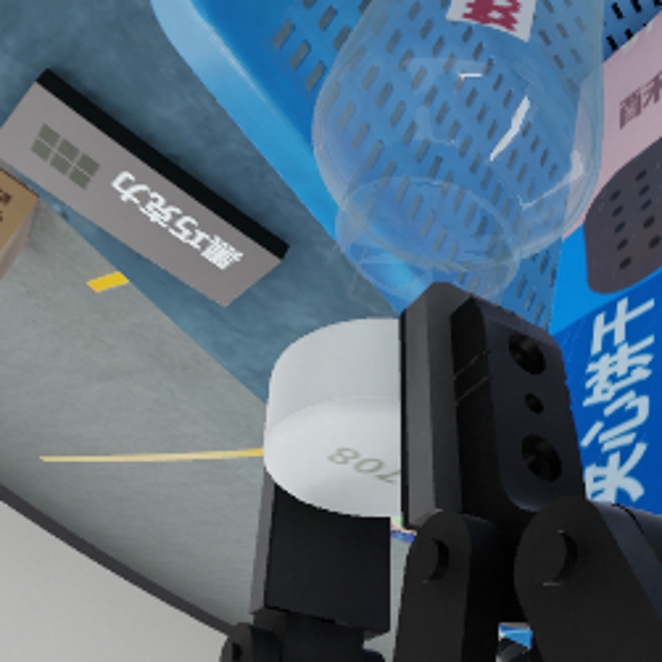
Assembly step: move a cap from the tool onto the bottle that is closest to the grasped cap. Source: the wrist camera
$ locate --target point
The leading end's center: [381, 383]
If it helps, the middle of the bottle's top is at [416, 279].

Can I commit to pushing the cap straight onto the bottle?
Not yet. Swing the cap's tail end 14° left and 6° to the far side, pivoting on its leading end. Move the cap 6 mm to the near side. Then push it straight on.
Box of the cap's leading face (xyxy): [272, 313, 490, 439]
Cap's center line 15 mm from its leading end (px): [381, 462]
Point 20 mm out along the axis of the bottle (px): [387, 375]
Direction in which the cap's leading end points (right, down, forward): [-0.02, -0.62, 0.79]
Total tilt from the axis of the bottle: 15°
